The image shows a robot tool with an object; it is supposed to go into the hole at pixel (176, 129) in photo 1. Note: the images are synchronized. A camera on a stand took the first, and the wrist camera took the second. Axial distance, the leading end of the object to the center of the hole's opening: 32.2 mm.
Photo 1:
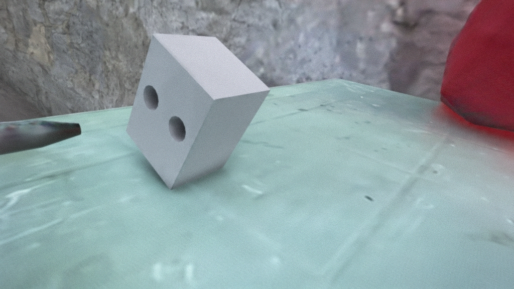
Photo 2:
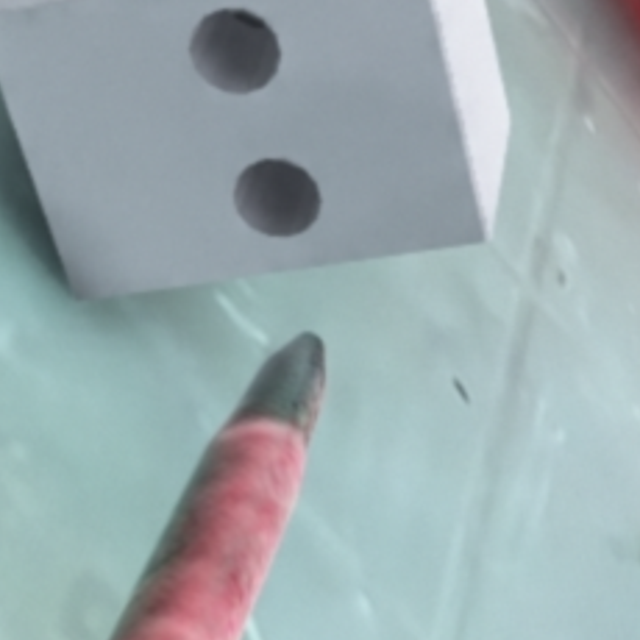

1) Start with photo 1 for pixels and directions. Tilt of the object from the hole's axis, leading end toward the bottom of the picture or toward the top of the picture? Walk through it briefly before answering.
Leading end at (79, 129)
10 mm back along its center line: (28, 134)
If it were straight, that would be at (30, 138)
The difference has a component of 3.7 px toward the top of the picture
At about 4.65 px/mm, that's 3.7 / 4.65 = 0.8 mm
Its back end leans asin(0.8 / 10) = 5° that way, so its leading end points toward the bottom of the picture
Answer: down
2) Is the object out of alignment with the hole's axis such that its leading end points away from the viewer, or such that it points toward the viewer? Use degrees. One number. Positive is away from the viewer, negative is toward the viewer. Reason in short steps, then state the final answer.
If it were straight, the object would be seen about 70° from end-on
It's seen about 76° from end-on
Its back end leans 76 - 70 = 6° away from the viewer, so its leading end points toward the viewer
Answer: -6
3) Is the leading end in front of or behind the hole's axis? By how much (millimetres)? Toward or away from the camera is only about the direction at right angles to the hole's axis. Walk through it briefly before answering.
Photo 1: leading end at (79, 129), hole at (176, 129)
Photo 2: leading end at (308, 346), hole at (277, 198)
Let g be the gap along the axis, d the offset away from photo 1's camera, and s the offset downward in photo 1
s ≈ -5.9 mm
In photo 1 it looks 22.4 mm out along the axis: 0.81 g + 0.58 d + 0.02 s = 22.4
In photo 2 it looks 7.0 mm across the axis (right is positive): -0.99 d - 0.15 s = 7.0
Solving: g = 32.2 mm, d = -6.2 mm
Answer: in front, 6.2 mm
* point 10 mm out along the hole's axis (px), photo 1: (151, 135)
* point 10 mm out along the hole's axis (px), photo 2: (260, 245)
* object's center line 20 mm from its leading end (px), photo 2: (259, 450)
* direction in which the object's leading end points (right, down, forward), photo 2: [0.15, -0.45, 0.88]
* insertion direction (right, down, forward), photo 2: [0.10, -0.55, 0.83]
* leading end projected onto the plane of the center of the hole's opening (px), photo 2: (355, 181)
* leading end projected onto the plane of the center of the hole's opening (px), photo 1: (183, 109)
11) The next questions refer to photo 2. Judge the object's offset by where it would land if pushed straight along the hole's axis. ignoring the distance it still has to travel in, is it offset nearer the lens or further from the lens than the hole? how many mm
nearer the lens, 4.7 mm
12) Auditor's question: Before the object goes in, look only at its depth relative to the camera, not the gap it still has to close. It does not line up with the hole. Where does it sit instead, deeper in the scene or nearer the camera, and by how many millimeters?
Nearer the camera, 4.7 mm
